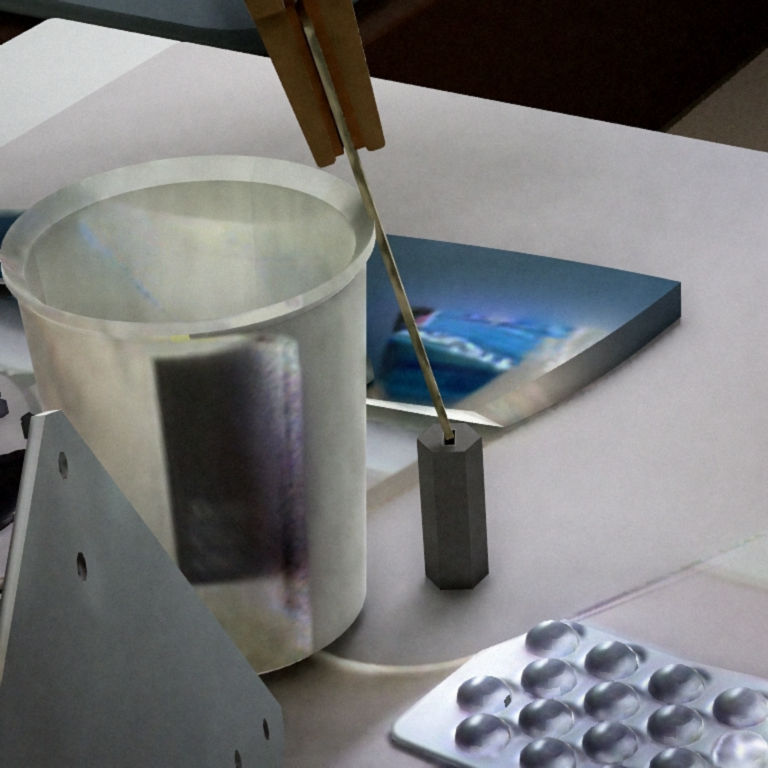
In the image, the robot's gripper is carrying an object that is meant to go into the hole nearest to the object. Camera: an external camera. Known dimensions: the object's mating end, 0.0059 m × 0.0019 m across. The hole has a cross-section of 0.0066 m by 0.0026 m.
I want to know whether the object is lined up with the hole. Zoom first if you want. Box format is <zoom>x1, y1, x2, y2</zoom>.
<zoom>370, 300, 550, 480</zoom>
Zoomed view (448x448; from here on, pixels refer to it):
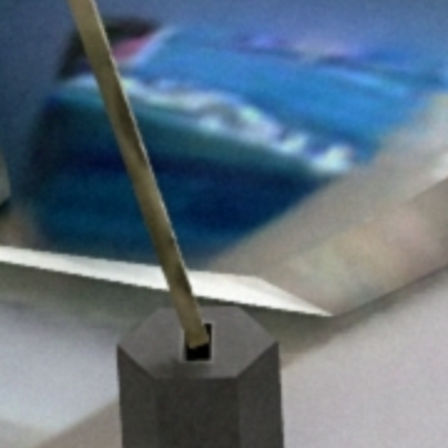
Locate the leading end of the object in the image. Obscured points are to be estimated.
(198, 343)
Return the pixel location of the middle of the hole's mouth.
(197, 342)
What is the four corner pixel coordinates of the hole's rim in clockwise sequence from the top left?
(183, 324), (212, 323), (210, 360), (182, 361)
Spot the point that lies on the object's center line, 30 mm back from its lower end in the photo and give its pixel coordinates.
(102, 63)
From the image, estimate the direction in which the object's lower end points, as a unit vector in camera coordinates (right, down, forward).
[0.30, 0.86, 0.42]
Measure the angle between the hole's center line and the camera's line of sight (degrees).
59.3°
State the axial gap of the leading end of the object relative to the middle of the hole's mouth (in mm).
2 mm
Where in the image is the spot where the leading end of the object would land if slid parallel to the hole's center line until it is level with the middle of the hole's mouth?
(199, 358)
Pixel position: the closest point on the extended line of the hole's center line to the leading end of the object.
(196, 326)
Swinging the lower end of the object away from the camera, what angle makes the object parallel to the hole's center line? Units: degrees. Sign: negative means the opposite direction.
+3.3
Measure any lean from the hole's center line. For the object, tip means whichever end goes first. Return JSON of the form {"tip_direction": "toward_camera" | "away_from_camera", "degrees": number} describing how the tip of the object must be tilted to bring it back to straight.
{"tip_direction": "away_from_camera", "degrees": 3.3}
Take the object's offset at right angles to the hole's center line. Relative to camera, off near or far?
Near
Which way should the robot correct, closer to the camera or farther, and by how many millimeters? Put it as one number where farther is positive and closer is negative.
+3 mm
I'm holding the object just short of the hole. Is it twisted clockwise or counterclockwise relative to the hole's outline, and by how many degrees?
Counterclockwise, 8.6 degrees.
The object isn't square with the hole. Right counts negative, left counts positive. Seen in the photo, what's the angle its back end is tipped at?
13.9°
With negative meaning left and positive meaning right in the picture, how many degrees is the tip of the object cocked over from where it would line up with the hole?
13.9°
